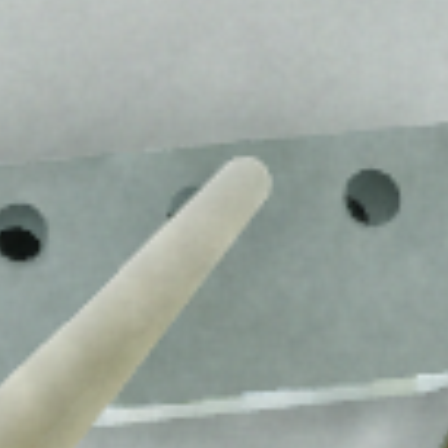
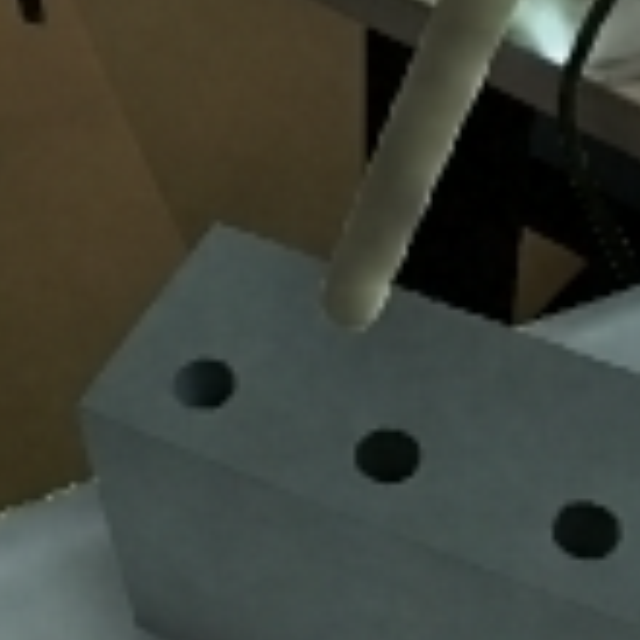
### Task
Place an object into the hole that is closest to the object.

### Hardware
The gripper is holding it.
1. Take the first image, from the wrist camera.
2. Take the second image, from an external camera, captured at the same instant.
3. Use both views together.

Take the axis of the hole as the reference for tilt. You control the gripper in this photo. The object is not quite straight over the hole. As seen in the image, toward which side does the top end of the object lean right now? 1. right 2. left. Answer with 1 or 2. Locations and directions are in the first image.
2

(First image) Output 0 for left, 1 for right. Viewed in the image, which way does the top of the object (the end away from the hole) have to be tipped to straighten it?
1

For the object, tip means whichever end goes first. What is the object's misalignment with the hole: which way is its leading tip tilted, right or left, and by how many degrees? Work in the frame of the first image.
Right, 12 degrees

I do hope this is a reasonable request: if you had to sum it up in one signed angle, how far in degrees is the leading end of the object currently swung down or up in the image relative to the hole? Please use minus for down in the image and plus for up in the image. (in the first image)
+13°

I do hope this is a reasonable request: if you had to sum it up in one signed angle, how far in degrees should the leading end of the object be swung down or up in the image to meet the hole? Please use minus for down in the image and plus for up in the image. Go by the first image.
-13°

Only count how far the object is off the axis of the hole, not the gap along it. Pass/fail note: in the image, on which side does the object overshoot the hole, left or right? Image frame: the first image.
Right

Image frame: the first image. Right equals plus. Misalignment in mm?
4.0 mm

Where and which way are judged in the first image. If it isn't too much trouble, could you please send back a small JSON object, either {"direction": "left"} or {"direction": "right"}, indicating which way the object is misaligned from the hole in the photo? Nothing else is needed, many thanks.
{"direction": "right"}

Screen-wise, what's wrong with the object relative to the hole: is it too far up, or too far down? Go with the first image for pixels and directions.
It's too far up on the screen.

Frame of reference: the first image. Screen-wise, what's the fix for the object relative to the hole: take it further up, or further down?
Take it further down on the screen.
